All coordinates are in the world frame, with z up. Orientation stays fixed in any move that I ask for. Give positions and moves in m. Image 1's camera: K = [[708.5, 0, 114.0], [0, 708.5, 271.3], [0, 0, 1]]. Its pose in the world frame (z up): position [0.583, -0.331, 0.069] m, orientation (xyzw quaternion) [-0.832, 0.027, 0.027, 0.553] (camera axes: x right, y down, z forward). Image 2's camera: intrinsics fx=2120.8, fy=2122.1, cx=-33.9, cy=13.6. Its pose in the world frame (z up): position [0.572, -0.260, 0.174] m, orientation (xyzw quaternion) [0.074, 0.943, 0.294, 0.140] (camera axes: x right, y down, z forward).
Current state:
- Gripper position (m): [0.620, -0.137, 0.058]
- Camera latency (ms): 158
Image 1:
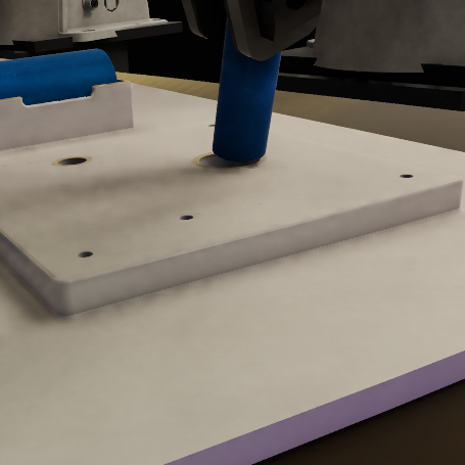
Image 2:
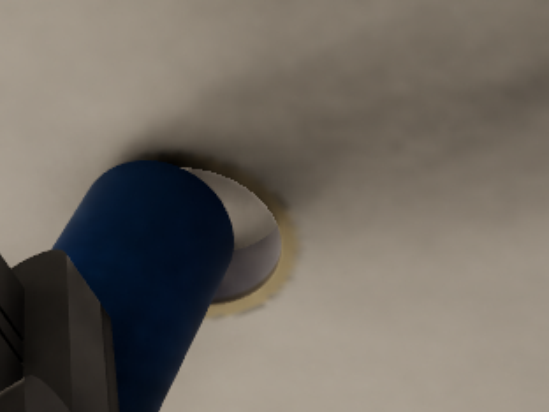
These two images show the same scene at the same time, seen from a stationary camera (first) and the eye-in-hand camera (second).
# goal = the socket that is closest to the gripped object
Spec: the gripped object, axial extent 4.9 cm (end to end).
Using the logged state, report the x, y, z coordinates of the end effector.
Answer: [0.620, -0.137, 0.058]
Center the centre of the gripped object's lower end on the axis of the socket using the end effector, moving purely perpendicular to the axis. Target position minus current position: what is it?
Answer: [-0.002, 0.004, 0.000]
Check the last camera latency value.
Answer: 158 ms
